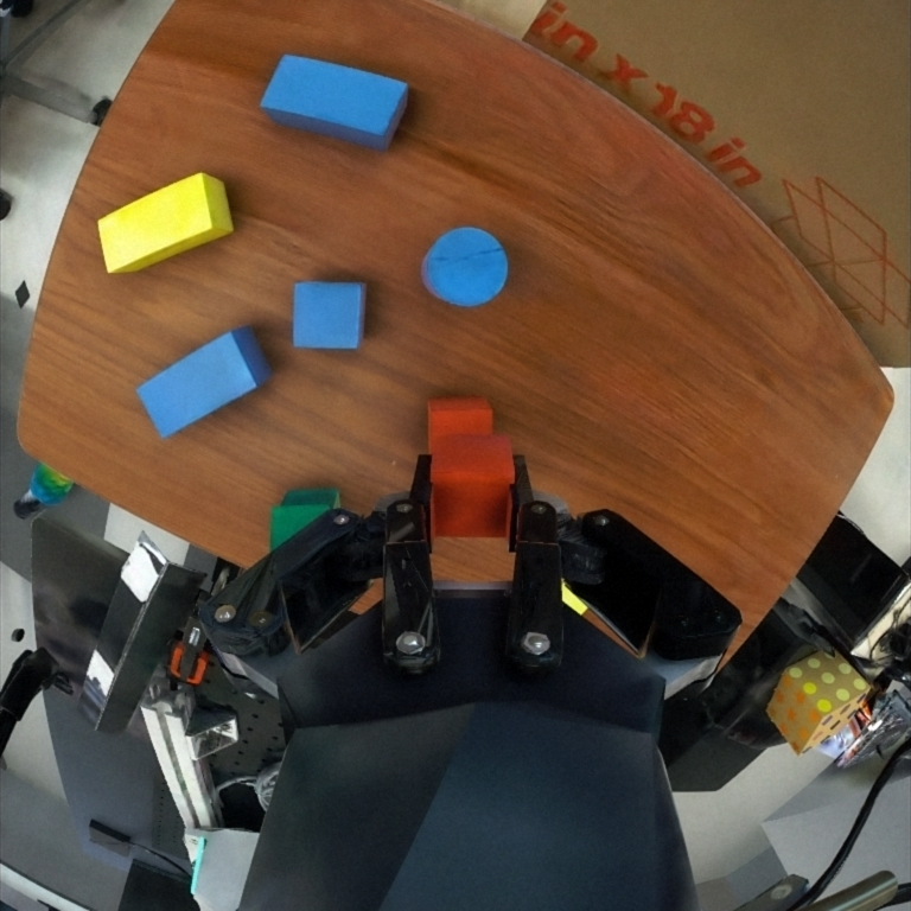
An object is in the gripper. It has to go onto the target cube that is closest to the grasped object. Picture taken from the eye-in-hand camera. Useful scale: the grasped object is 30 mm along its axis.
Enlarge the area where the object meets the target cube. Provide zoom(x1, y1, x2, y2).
zoom(370, 370, 550, 550)
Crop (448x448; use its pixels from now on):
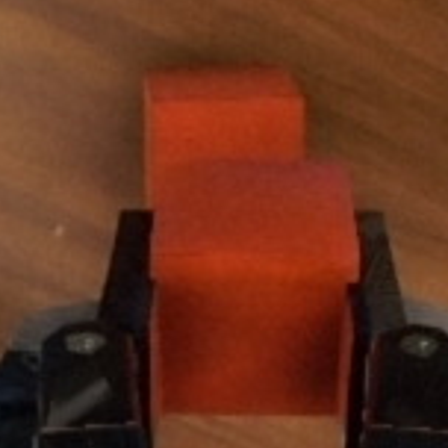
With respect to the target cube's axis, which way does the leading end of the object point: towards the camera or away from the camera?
towards
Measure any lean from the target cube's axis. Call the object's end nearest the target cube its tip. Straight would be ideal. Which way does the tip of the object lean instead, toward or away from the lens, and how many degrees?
Toward the lens, 6°
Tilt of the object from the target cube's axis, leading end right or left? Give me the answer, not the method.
right
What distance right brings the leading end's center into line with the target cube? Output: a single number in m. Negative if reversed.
0.000
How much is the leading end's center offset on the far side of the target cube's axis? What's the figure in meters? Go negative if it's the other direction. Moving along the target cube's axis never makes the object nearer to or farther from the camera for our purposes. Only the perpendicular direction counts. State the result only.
0.001
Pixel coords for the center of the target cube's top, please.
[228, 175]
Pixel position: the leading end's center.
[251, 235]
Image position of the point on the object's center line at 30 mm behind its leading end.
[252, 342]
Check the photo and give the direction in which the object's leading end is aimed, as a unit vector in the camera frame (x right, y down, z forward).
[0.02, -0.49, 0.87]
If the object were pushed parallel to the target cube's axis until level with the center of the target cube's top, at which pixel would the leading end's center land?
[230, 179]
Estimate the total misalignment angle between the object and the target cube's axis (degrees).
11 degrees
